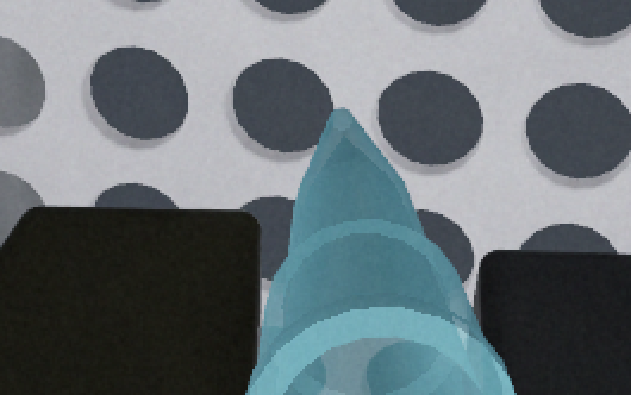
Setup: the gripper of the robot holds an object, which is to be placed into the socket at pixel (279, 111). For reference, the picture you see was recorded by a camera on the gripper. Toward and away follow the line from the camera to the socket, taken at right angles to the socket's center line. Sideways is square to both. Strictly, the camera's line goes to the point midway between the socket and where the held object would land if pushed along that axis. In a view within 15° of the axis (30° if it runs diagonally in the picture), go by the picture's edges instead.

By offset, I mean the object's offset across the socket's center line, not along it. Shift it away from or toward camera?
Away
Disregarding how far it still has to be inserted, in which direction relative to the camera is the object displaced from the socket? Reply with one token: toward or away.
toward
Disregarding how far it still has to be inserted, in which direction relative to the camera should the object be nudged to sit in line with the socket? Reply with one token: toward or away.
away
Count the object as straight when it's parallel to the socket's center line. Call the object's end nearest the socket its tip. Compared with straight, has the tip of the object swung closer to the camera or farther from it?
farther
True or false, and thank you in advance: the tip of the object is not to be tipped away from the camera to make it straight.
True
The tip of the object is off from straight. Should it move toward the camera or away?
toward
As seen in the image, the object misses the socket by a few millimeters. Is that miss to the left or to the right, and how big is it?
To the right, 4.1 mm
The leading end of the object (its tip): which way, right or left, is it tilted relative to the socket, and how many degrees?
Left, 4°
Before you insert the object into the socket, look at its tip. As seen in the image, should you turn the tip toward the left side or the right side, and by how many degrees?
The right side, 4 degrees
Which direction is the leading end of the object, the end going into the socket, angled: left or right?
left
